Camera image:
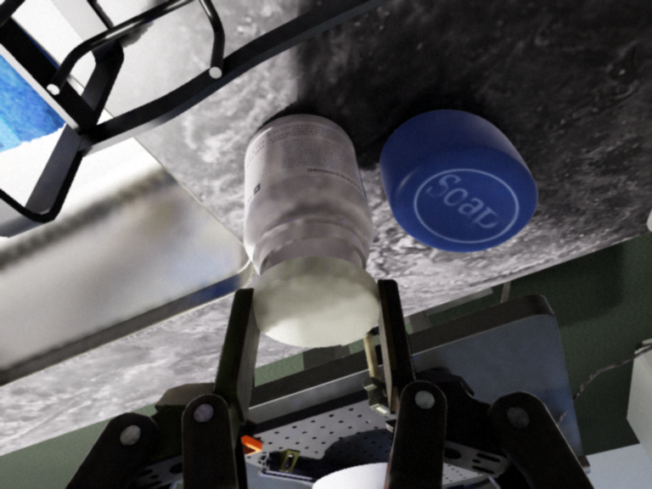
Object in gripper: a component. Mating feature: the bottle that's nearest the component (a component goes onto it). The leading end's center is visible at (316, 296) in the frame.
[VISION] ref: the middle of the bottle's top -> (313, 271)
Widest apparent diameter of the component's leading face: 126 px
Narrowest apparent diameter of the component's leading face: 75 px
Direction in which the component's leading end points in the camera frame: [-0.02, -0.74, 0.68]
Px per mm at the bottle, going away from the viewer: 1.8
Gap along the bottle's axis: 7 mm
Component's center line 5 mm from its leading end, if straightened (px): (317, 309)
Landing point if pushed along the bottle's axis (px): (314, 279)
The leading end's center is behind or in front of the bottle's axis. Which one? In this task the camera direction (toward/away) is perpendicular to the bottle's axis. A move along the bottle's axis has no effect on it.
Behind
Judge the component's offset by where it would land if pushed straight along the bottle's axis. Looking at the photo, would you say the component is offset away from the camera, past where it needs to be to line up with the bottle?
Yes
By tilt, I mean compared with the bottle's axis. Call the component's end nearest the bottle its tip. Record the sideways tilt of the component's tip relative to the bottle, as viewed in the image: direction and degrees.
Right, 5°
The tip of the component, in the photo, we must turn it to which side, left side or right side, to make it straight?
left
